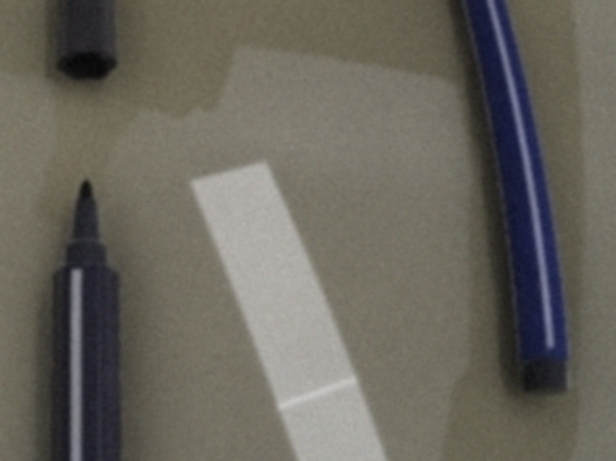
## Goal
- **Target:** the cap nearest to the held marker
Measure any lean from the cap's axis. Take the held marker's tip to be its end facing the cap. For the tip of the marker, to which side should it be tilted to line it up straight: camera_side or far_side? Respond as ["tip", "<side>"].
["tip", "camera_side"]
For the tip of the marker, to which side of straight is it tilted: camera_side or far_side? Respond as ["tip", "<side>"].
["tip", "far_side"]
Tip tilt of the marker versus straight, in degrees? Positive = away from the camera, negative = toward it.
+2°
